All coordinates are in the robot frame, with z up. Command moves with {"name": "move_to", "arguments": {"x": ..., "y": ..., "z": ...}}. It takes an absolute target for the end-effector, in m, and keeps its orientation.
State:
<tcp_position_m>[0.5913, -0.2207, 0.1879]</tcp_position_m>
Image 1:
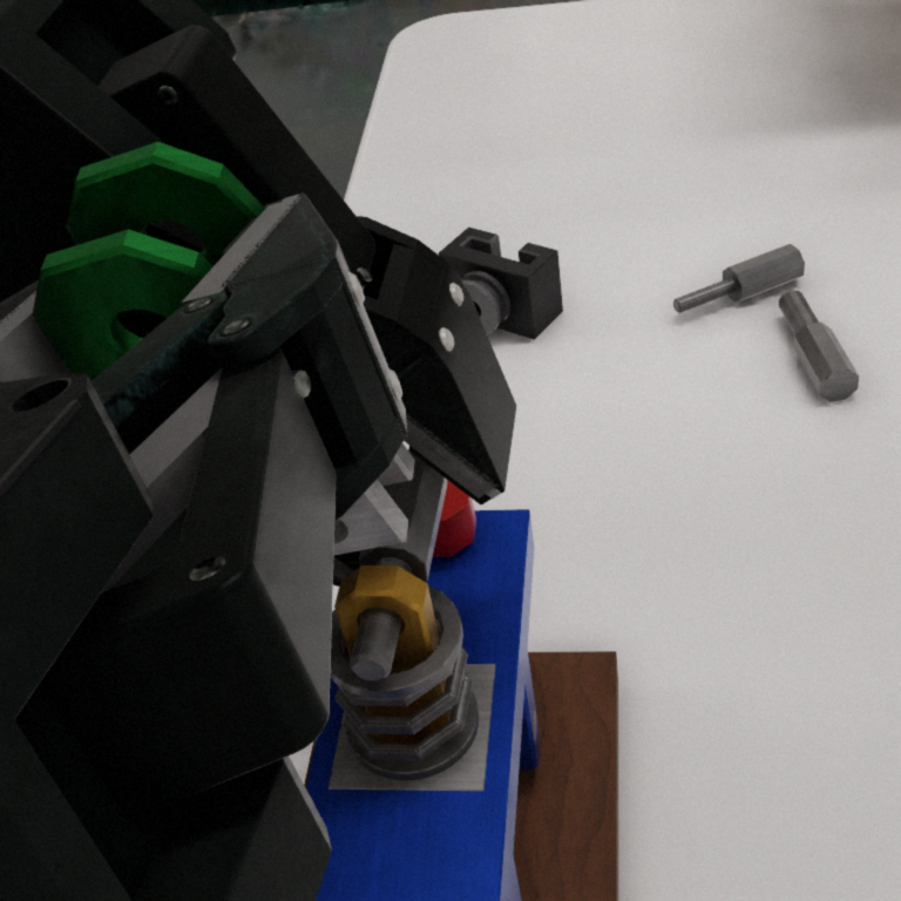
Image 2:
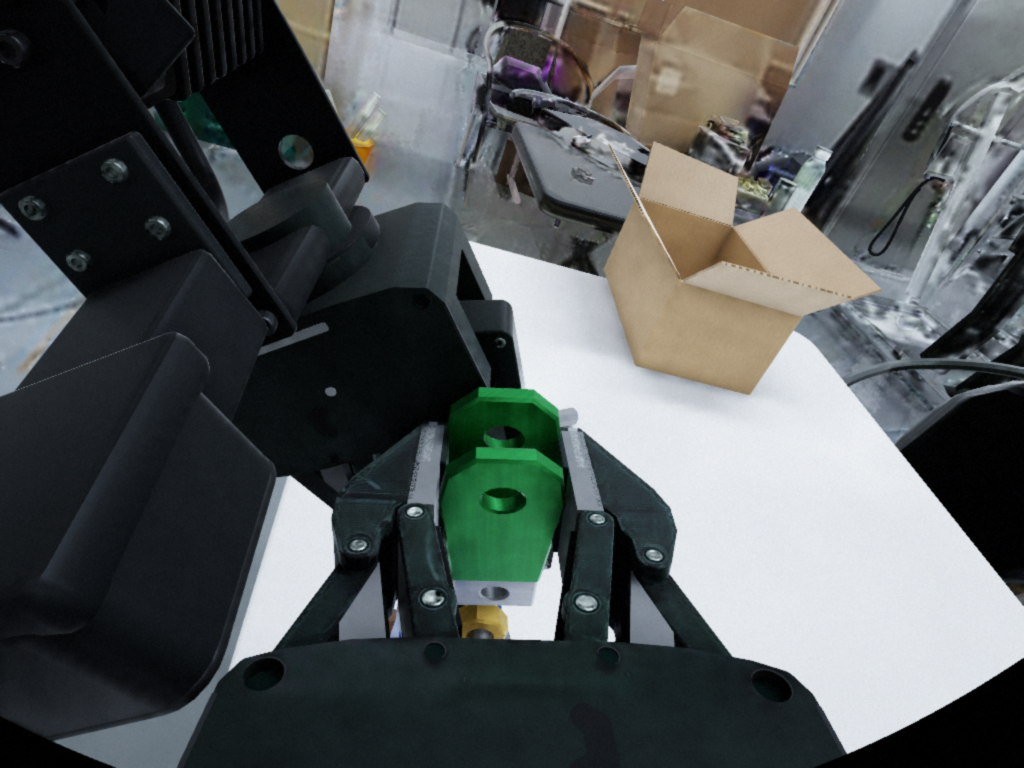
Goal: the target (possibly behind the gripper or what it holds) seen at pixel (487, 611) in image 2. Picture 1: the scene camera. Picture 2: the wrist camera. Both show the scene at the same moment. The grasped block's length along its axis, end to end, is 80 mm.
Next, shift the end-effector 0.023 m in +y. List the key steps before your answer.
Now at [0.5913, -0.2207, 0.1879]
Move by [0.0000, 0.0230, 0.0000]
x: 0.5913 + 0.0000 = 0.5913
y: -0.2207 + 0.0230 = -0.1977
z: 0.1879 + 0.0000 = 0.1879
So: {"name": "move_to", "arguments": {"x": 0.5913, "y": -0.1977, "z": 0.1879}}
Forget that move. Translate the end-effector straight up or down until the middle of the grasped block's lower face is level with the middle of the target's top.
{"name": "move_to", "arguments": {"x": 0.5913, "y": -0.2207, "z": 0.1722}}
